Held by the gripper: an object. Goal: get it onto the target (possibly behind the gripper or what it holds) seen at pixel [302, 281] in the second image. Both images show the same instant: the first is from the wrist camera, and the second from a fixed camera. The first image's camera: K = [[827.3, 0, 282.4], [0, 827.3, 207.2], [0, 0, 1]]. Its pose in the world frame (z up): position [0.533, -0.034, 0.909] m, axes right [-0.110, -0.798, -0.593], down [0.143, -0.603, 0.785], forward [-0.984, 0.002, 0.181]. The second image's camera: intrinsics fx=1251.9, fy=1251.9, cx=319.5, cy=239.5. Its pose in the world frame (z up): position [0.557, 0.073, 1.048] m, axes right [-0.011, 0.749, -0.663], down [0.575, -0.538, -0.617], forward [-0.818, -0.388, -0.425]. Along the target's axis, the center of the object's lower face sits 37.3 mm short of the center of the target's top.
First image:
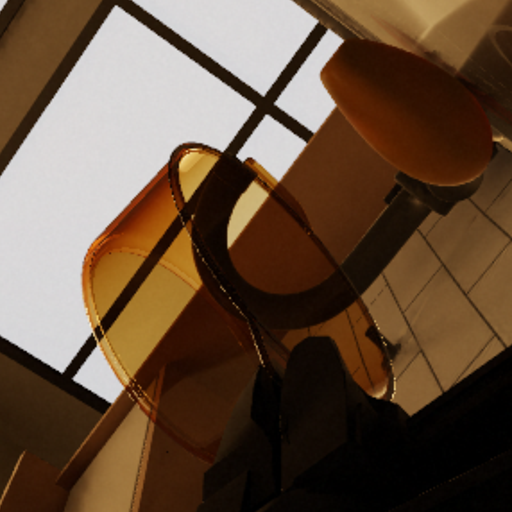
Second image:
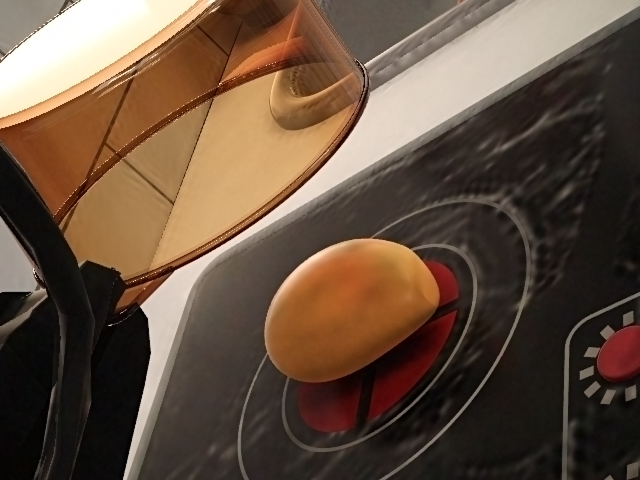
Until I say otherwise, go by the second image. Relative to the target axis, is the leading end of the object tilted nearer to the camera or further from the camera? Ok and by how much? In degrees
Further, 1 degree
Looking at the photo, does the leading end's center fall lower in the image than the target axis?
No
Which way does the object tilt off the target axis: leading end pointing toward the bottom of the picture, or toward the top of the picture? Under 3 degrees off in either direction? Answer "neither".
Down
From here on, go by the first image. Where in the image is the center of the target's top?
(388, 160)
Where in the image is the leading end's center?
(290, 267)
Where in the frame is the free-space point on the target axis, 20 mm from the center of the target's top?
(340, 222)
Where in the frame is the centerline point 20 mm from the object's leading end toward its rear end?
(234, 312)
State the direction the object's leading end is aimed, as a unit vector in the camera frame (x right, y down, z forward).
[0.74, -0.62, -0.26]
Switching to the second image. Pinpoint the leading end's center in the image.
(200, 170)
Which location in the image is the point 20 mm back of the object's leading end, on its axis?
(150, 96)
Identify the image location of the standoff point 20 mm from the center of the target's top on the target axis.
(243, 228)
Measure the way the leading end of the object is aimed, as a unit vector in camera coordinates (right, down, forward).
[0.48, 0.76, 0.43]
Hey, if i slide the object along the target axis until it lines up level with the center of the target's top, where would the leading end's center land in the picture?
(313, 273)
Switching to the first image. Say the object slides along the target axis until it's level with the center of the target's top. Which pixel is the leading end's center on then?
(378, 152)
